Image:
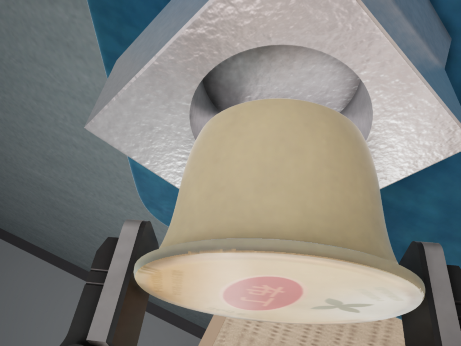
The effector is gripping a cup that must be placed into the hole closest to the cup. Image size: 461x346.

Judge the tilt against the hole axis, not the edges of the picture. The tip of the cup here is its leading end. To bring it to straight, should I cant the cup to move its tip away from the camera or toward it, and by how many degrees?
Tip away from the camera, 13°
